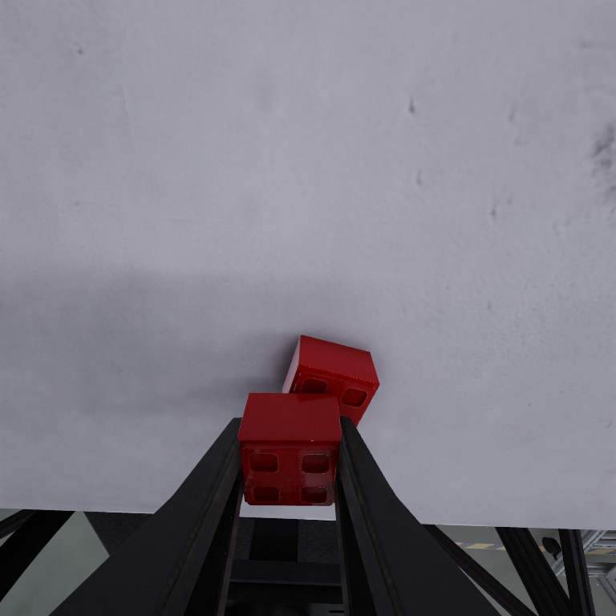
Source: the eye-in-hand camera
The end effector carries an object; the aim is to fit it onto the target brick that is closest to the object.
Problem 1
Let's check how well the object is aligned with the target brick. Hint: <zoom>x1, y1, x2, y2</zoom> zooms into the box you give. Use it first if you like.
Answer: <zoom>130, 300, 390, 560</zoom>
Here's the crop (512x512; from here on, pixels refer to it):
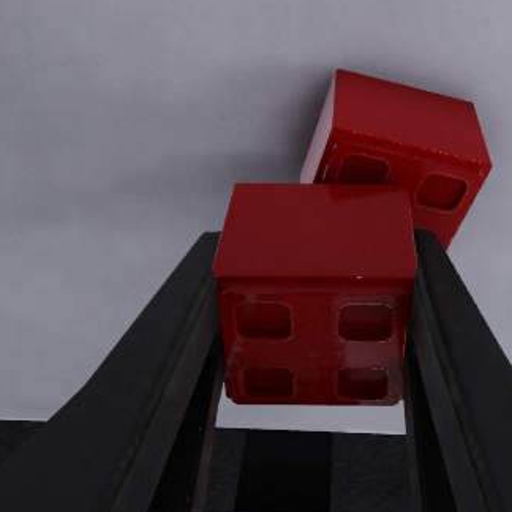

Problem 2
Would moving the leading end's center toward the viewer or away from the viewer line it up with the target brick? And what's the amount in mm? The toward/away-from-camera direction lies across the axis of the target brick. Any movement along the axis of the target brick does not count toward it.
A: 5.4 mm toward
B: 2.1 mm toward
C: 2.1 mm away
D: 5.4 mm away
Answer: A

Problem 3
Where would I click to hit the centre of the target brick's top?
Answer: [388, 212]

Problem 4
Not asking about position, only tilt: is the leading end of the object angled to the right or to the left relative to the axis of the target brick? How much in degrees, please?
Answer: left, 1 deg

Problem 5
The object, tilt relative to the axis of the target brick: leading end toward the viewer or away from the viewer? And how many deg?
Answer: away, 1 deg

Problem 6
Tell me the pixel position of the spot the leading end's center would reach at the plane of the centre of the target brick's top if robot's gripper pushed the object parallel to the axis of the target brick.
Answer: [321, 231]

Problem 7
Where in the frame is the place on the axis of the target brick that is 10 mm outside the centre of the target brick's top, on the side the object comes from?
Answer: [391, 257]

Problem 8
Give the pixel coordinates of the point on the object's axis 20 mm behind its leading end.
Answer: [315, 348]

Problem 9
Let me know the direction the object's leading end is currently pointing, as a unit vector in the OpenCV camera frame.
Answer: [0.00, -0.44, 0.90]

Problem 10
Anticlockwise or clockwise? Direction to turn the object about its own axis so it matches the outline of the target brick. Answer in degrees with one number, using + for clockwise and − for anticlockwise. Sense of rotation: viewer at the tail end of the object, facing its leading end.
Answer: 15

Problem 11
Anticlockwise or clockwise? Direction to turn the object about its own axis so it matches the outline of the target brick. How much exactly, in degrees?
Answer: clockwise, 15 deg

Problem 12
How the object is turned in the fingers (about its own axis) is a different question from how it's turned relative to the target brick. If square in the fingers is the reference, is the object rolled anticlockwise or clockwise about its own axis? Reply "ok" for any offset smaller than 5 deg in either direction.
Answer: ok

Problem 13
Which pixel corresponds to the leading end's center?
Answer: [321, 244]

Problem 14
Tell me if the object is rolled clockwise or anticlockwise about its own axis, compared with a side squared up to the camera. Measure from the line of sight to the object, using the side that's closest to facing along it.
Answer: anticlockwise
